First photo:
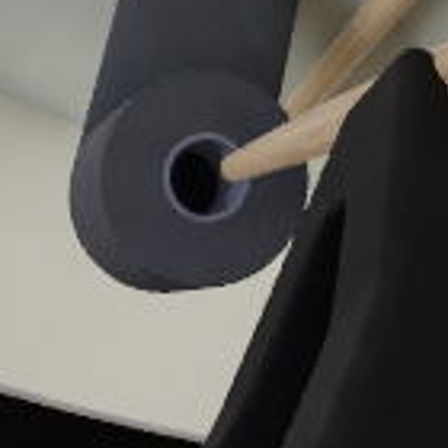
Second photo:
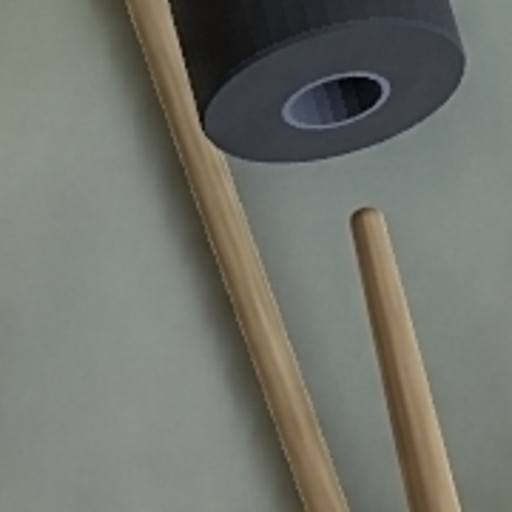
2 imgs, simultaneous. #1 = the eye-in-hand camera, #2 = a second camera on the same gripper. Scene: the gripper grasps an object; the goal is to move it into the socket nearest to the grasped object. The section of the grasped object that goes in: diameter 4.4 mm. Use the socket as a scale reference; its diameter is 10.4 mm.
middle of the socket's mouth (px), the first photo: (206, 177)
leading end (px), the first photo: (231, 169)
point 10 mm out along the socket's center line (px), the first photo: (224, 170)
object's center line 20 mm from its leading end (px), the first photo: (282, 148)
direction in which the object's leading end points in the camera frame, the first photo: [-0.40, 0.26, 0.88]
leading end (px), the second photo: (363, 208)
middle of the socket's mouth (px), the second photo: (336, 101)
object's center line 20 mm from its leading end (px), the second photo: (406, 388)
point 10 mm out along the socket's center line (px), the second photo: (360, 186)
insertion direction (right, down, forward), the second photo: [-0.27, -0.95, 0.15]
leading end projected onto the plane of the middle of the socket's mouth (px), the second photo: (333, 102)
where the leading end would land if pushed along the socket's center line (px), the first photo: (209, 177)

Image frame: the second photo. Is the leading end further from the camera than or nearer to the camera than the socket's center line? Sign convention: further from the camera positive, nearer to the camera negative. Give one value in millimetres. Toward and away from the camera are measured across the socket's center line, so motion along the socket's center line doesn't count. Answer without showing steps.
0.0

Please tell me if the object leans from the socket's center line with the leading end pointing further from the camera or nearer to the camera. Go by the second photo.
nearer

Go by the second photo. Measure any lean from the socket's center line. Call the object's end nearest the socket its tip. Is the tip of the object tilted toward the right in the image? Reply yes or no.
yes

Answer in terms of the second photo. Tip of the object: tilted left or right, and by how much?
Right by 3°

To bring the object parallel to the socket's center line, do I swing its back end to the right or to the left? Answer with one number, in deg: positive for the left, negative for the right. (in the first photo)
4

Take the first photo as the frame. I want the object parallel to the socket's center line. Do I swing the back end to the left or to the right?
left
